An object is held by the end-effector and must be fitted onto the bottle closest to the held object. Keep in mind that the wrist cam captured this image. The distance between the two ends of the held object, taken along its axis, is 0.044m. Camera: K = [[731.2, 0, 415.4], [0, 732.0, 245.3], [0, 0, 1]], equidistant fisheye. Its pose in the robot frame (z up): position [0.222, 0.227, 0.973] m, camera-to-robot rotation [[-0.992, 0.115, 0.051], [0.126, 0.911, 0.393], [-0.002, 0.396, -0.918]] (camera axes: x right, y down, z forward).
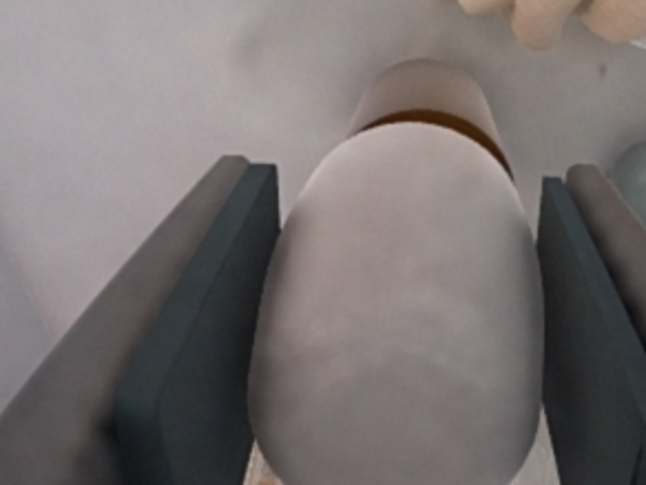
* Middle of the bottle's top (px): [422, 208]
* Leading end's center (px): [410, 232]
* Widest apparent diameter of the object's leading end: 226 px
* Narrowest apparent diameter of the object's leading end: 209 px
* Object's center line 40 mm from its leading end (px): [392, 418]
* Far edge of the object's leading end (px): [410, 331]
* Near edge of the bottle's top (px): [422, 118]
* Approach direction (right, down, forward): [0.00, -0.40, 0.92]
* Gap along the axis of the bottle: 23.6 mm
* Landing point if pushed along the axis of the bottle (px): [411, 176]

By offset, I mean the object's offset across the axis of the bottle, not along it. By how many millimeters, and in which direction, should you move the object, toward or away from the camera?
5.5 mm away from the camera

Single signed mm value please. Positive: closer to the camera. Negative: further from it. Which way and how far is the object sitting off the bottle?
5.5

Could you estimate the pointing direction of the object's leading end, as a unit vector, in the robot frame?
[-0.03, 0.01, -1.00]

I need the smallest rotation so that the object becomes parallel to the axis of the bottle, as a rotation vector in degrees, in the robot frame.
[0, -2, 0]

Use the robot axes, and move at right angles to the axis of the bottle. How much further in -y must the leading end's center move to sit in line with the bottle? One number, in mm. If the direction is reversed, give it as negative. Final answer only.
-5.7

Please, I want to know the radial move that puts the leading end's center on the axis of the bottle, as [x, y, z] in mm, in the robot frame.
[-1.0, 5.7, 0.0]

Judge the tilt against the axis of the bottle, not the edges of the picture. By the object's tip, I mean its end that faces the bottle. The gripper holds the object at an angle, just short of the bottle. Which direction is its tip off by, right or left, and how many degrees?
Right, 2 degrees
